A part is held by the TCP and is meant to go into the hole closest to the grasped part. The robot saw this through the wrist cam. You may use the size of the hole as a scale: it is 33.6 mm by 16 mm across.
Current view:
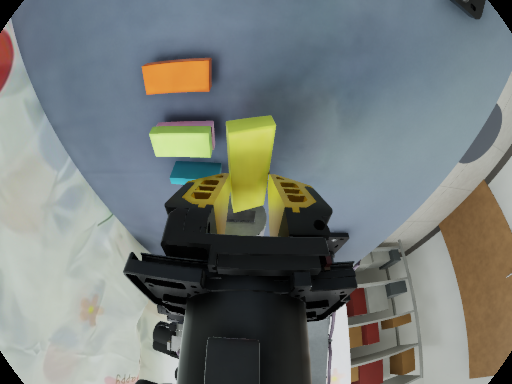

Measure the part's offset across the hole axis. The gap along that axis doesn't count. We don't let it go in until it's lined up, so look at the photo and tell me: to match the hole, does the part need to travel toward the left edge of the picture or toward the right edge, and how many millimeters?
Toward the left edge, 8.0 mm
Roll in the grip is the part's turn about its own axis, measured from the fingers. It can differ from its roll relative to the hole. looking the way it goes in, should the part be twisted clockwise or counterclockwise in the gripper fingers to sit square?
clockwise
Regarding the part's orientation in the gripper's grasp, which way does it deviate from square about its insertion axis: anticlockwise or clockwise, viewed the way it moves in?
Anticlockwise
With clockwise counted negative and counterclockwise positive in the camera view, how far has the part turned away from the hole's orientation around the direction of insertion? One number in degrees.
+19°
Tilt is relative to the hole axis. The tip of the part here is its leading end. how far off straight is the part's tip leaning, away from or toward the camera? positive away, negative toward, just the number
+4°
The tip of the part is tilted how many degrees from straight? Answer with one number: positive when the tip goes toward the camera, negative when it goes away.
-4°
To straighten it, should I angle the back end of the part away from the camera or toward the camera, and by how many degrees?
Away from the camera, 4 degrees
